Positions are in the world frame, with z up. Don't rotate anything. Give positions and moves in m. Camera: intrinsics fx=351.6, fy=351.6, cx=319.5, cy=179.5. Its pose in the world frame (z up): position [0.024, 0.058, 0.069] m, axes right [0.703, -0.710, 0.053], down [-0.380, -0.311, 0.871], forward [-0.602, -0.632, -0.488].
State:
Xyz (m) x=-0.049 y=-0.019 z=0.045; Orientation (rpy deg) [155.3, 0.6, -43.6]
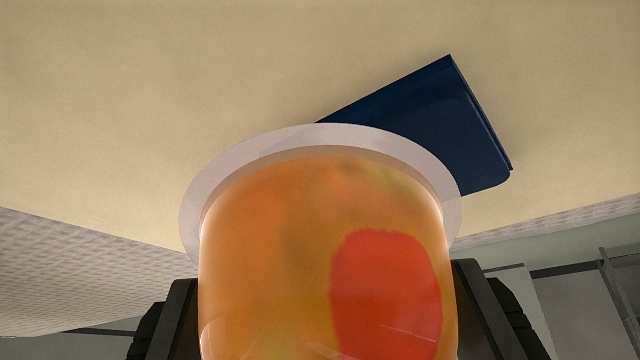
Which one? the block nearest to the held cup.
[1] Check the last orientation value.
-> [155.3, 0.6, -43.6]

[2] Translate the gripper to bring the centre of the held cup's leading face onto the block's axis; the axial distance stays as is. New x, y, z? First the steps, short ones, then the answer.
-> Now at x=-0.049 y=-0.019 z=0.045
Move by x=0.025 y=-0.019 z=0.000
x: -0.049 + 0.025 = -0.024
y: -0.019 - 0.019 = -0.038
z: 0.045 + 0.000 = 0.045
So: x=-0.024 y=-0.038 z=0.045
